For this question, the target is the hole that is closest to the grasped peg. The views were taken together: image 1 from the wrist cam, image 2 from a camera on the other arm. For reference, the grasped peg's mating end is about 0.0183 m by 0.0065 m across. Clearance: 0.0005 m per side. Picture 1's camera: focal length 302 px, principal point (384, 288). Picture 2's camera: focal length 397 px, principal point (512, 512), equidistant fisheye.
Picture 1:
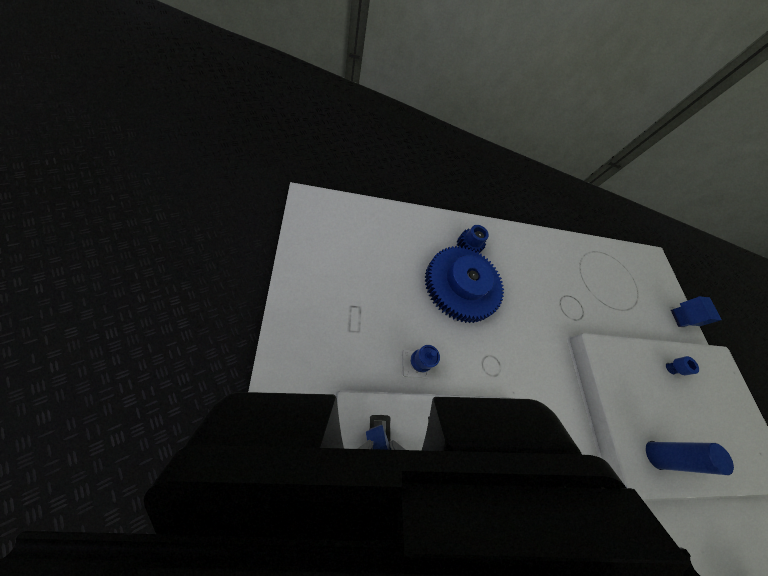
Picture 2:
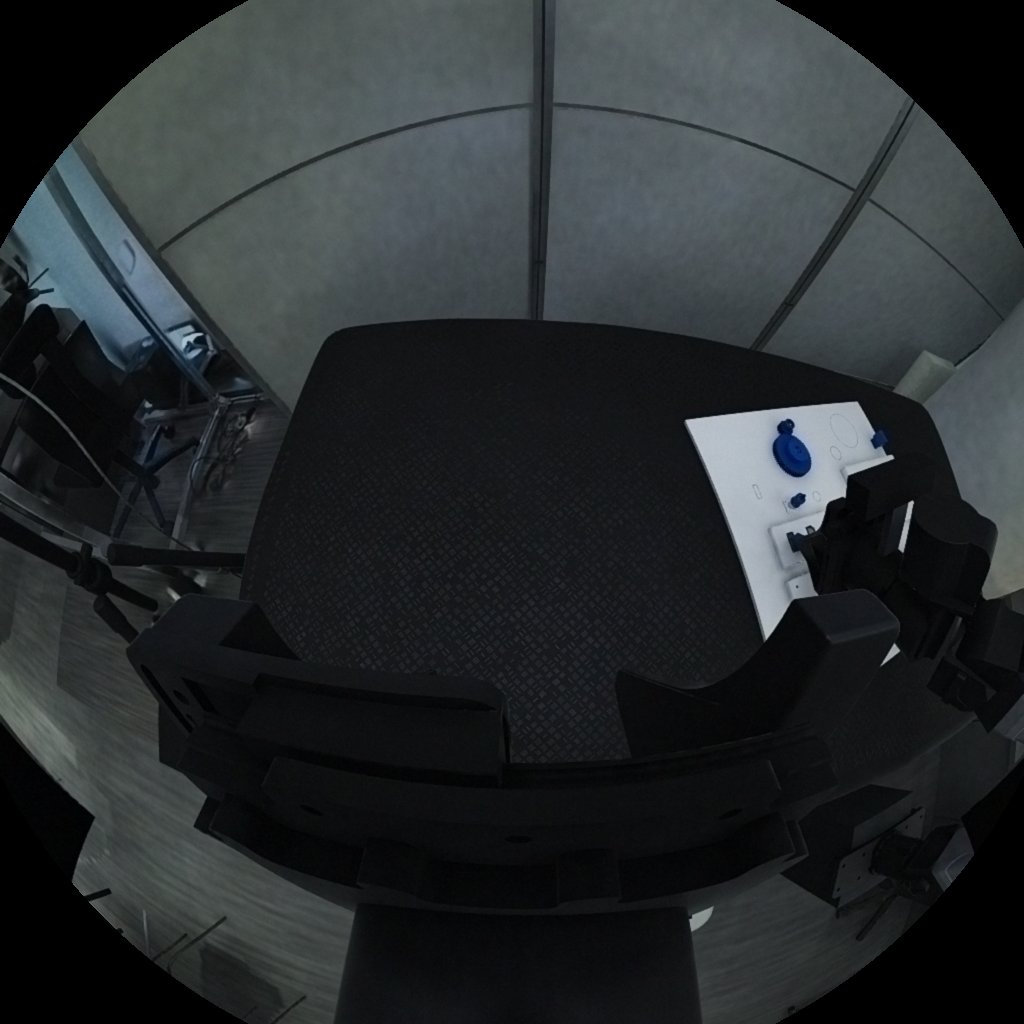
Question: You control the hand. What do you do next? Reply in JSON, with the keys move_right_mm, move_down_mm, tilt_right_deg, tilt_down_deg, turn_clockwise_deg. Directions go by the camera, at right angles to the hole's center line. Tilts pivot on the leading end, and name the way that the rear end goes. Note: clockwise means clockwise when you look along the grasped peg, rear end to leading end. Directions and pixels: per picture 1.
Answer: {"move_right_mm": 0.0, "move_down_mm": -2.2, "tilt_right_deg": 13, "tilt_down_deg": -14, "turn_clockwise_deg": 23}

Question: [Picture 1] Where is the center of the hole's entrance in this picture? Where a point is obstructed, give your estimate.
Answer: (379, 438)

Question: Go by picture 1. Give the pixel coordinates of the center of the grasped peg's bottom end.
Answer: (381, 443)

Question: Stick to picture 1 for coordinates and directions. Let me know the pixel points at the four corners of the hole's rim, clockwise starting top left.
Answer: (373, 419), (386, 419), (386, 458), (373, 458)

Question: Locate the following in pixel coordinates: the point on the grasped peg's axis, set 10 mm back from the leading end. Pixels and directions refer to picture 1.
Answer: (381, 448)

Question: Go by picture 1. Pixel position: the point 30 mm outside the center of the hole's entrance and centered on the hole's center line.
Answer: (393, 438)

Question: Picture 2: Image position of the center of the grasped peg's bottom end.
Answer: (795, 542)

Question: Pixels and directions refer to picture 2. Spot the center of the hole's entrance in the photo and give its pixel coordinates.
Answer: (792, 541)

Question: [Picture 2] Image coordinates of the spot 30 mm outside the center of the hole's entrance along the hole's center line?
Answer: (807, 533)

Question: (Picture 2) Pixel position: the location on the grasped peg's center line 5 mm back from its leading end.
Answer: (797, 542)

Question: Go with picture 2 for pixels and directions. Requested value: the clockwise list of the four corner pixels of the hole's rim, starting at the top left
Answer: (787, 535), (792, 533), (797, 548), (793, 550)

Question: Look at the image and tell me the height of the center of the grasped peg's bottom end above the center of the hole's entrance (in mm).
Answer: 3.3 mm

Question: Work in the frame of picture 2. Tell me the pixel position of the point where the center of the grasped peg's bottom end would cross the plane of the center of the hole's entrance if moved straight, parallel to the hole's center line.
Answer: (793, 543)

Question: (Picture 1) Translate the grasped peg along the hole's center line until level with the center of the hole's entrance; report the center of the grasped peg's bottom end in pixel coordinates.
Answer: (379, 443)
